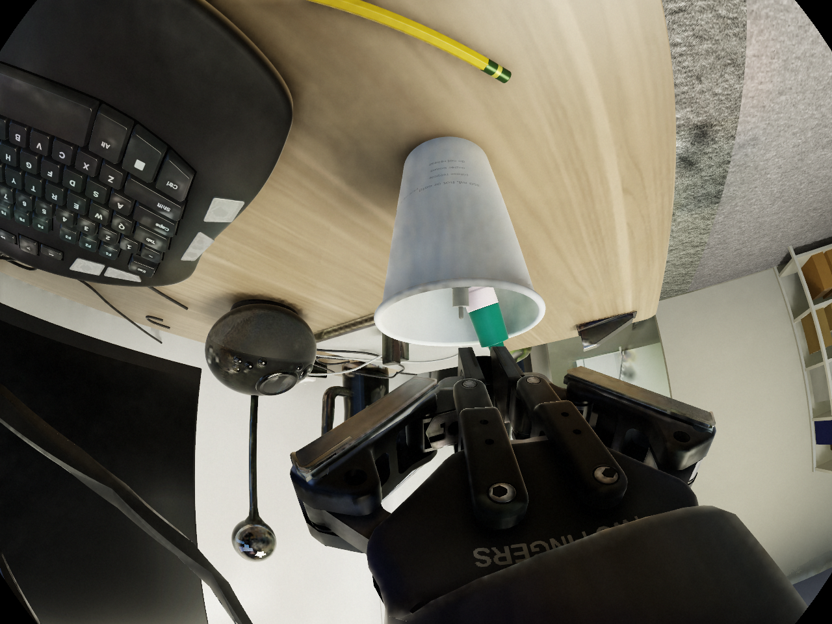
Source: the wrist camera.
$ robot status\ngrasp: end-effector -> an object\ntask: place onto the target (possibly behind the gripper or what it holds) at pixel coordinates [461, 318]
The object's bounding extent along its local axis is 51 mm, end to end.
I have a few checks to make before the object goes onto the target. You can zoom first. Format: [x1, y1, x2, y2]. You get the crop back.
[440, 300, 540, 400]
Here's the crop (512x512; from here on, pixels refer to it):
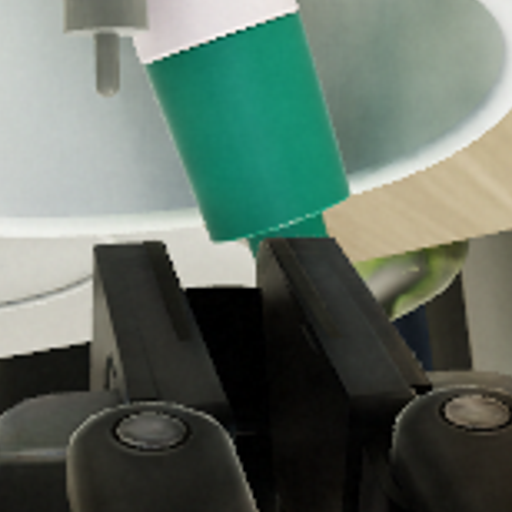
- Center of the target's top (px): (108, 95)
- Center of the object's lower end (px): (205, 298)
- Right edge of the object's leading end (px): (268, 294)
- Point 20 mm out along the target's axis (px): (123, 284)
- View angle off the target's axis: 70°
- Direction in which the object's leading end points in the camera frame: [-0.02, -0.94, 0.34]
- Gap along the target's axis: 23 mm
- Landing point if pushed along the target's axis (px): (185, 77)

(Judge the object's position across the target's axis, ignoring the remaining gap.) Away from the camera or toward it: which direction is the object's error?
Toward the camera.
